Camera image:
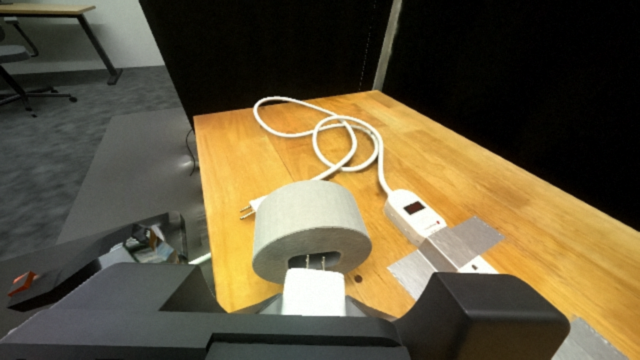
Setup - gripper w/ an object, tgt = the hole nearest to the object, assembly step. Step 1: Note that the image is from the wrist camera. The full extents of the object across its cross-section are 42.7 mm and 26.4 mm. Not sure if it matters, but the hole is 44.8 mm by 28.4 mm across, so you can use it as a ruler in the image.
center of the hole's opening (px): [314, 261]
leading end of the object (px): [315, 256]
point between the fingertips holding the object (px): [311, 299]
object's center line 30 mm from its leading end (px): [313, 297]
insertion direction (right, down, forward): [-0.17, -0.68, 0.72]
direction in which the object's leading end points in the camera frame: [0.02, -0.70, 0.72]
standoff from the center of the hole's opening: 1 mm
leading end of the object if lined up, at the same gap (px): [314, 262]
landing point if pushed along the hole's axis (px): [315, 254]
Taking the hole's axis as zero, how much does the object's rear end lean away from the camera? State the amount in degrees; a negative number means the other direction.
0
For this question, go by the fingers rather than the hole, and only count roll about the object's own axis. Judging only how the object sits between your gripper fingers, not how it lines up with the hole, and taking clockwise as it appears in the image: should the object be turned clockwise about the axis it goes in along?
No
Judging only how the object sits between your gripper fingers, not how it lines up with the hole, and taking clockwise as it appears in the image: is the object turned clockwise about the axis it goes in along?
Yes
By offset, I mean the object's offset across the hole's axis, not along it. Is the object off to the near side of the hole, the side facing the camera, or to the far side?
near
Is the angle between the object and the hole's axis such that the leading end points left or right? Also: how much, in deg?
right, 11 deg
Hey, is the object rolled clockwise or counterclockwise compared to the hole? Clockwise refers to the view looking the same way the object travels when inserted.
clockwise
